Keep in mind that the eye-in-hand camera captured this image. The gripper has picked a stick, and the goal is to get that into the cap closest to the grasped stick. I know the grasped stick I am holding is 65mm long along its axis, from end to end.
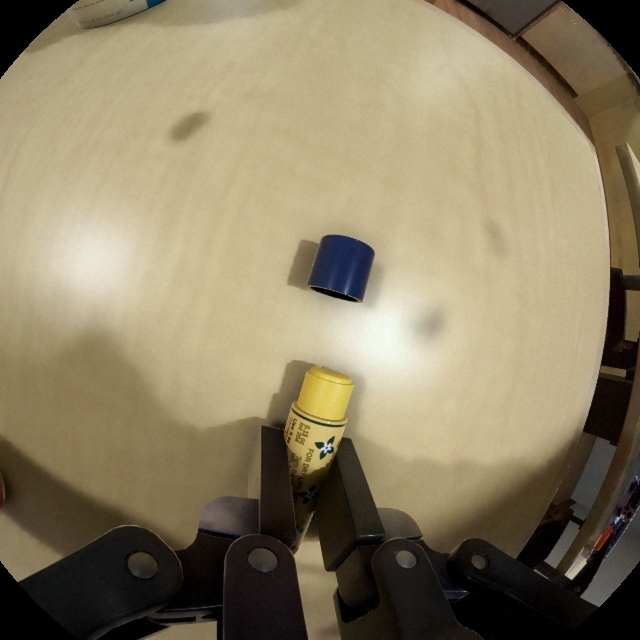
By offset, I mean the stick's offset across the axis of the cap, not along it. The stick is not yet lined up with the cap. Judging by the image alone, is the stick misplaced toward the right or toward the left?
Toward the right
